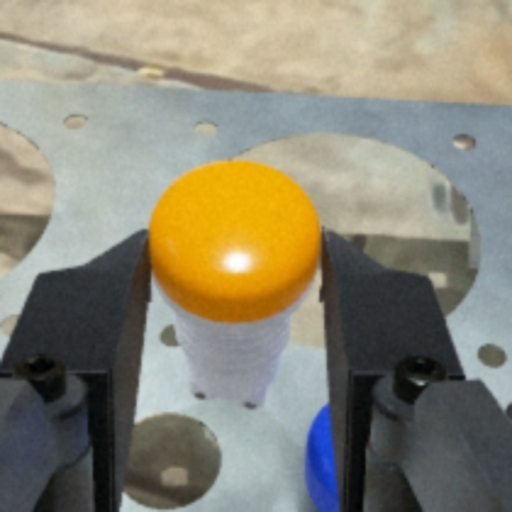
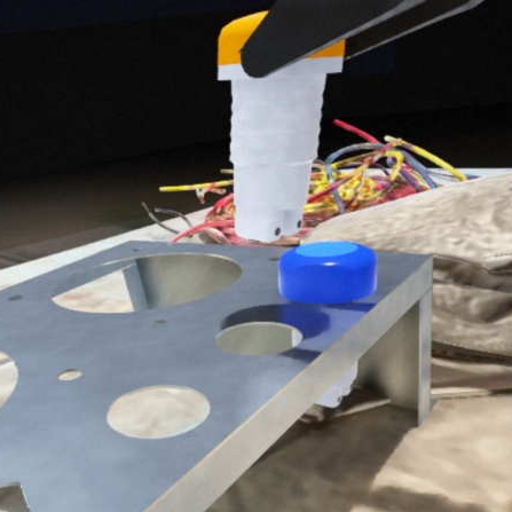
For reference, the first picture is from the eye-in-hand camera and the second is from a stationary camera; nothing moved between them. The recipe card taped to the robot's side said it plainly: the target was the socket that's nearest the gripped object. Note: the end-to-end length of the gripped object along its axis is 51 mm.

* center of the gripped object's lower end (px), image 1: (231, 380)
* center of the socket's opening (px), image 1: (167, 459)
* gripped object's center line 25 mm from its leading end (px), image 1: (233, 305)
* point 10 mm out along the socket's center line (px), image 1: (165, 430)
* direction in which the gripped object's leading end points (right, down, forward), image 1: [-0.02, 0.71, 0.70]
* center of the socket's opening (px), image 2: (257, 337)
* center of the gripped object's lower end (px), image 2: (267, 236)
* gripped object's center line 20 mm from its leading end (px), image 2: (272, 156)
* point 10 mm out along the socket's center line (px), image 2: (255, 300)
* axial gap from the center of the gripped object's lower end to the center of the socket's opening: 23 mm
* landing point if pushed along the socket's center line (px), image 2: (271, 319)
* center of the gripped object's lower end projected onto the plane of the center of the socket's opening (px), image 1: (231, 450)

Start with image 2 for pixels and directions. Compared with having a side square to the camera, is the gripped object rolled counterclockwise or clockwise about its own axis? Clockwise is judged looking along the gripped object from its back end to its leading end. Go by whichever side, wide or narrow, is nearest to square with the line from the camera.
clockwise

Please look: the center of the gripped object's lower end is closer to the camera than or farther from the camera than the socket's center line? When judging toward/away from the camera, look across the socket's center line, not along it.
farther

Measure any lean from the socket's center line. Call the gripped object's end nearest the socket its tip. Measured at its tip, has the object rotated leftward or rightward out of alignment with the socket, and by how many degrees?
Leftward, 6°

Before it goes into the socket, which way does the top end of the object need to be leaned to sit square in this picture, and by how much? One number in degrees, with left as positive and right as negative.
6°

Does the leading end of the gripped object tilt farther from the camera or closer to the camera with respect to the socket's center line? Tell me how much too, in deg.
2 degrees farther

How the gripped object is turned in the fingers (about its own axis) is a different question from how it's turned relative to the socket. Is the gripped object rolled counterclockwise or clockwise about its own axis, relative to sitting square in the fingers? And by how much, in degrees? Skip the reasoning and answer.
11 degrees clockwise
